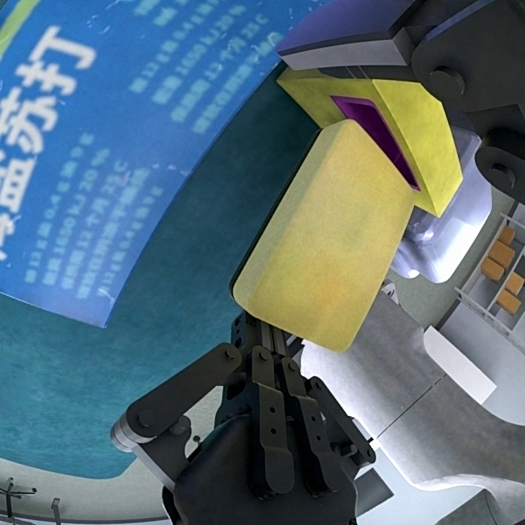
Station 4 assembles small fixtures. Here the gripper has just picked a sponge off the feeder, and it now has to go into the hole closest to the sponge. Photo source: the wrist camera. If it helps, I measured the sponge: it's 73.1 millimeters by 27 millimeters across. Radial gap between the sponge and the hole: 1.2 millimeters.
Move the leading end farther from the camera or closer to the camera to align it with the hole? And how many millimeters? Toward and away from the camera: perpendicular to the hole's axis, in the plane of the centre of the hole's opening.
0 mm
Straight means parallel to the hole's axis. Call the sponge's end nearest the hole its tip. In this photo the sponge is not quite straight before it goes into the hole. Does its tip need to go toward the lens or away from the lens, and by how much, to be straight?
Toward the lens, 14°
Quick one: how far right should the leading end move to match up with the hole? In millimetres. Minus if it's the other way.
0
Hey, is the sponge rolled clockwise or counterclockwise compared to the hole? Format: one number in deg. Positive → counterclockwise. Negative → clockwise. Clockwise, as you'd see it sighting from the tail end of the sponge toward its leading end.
15
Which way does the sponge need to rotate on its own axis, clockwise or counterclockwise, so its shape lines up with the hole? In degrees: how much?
Clockwise, 15 degrees
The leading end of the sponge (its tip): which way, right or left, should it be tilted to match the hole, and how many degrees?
Right, 9°
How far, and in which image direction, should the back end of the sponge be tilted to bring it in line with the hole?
9° to the left
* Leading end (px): (373, 160)
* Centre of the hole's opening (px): (382, 146)
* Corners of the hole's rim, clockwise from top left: (335, 100), (373, 106), (418, 187), (386, 174)
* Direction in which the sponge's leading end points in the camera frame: [0.48, -0.87, 0.07]
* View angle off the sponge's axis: 56 degrees
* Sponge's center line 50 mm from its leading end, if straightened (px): (326, 224)
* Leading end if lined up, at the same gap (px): (372, 159)
